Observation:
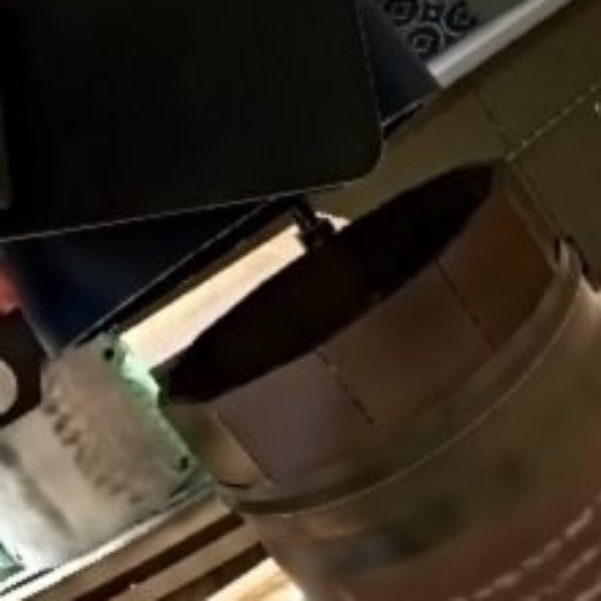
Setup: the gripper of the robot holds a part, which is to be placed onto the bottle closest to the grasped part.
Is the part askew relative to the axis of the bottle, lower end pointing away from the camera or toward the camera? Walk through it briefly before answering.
If it were straight, the part would be seen about 85° from end-on
It's seen about 92° from end-on
Its top leans 92 - 85 = 7° away from the camera, so its lower end points toward the camera
Answer: toward
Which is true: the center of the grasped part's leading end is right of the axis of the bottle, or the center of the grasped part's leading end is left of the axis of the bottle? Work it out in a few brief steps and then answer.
Lower end at (250, 228), bottle at (325, 273)
Gap along the axis ≈ 8.0 mm
Pushed straight on, it lands at (291, 289)
Its miss has a component of 37.0 px left
Scale that way ≈ 9.3 px/mm
Offset = 37.0 / 9.3 = 4.0 mm
Answer: left
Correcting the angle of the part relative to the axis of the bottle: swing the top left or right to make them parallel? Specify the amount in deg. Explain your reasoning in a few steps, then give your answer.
Lower end at (250, 228)
10 mm back along its center line: (198, 153)
If it were straight, that would be at (199, 150)
The difference has a component of 2.6 px left
At about 9.18 px/mm, that's 2.6 / 9.18 = 0.3 mm
Its top leans asin(0.3 / 10) = 2° that way, so its lower end points right
Answer: right, 2 degrees
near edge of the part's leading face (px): (236, 223)
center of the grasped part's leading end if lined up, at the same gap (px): (283, 210)
